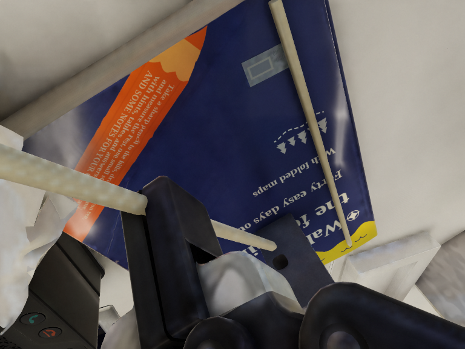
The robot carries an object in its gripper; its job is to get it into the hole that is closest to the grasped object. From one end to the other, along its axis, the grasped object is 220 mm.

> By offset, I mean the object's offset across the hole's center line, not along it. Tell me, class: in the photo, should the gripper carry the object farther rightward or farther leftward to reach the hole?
It should carry it farther leftward.
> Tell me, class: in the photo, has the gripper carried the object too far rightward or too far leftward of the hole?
It has carried it too far rightward.
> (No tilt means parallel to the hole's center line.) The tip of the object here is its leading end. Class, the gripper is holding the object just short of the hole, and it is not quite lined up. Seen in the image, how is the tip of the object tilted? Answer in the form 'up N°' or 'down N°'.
up 23°
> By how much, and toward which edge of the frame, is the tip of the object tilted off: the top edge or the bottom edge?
23° toward the top edge
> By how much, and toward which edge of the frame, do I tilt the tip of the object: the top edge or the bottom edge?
23° toward the bottom edge
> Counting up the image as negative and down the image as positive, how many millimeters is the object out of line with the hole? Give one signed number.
-1.1 mm
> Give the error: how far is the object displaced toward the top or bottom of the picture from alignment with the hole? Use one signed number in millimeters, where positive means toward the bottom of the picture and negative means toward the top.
-1.1 mm
